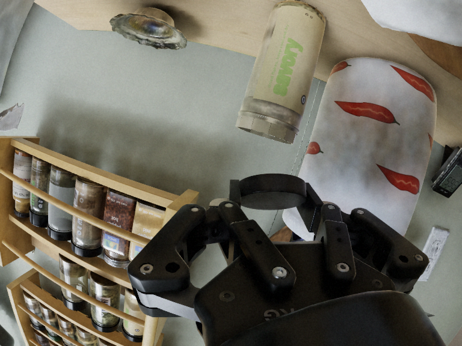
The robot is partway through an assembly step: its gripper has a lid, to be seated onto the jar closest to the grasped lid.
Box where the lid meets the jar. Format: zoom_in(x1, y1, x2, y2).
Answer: zoom_in(220, 80, 400, 260)
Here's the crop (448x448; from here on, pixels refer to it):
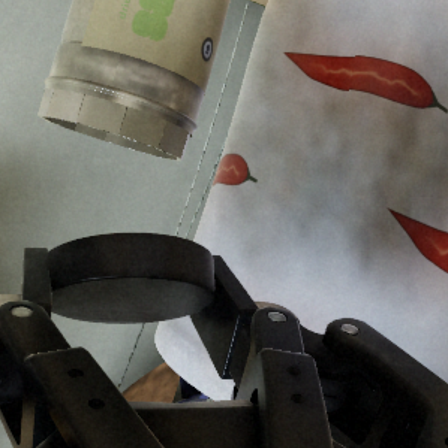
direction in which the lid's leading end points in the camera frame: [0.04, -0.92, 0.39]
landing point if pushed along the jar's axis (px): [162, 154]
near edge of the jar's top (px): [108, 131]

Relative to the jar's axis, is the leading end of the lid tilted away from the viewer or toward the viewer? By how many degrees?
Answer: away, 29°

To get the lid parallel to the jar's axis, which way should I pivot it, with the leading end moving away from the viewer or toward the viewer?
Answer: toward

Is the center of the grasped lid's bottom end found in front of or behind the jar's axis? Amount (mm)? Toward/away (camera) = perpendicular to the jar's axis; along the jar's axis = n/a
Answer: Can't tell exactly from this view: somewhere between 17.0 mm in front and 5.0 mm behind. I'd look again from closer, or from another side.

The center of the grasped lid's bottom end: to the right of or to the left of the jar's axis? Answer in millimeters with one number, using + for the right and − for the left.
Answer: 15.8

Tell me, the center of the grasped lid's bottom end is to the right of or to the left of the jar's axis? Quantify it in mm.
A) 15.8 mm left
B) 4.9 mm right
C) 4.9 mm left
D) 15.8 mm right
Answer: D
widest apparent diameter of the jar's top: 150 px
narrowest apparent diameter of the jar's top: 10 px
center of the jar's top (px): [110, 138]
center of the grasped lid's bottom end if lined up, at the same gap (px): [75, 248]
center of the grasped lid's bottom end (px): [127, 265]
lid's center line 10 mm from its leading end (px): [127, 298]

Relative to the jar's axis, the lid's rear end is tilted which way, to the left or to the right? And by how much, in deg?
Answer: right, 17°

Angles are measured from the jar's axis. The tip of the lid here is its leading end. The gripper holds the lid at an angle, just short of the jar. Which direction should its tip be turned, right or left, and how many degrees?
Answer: Right, 17 degrees
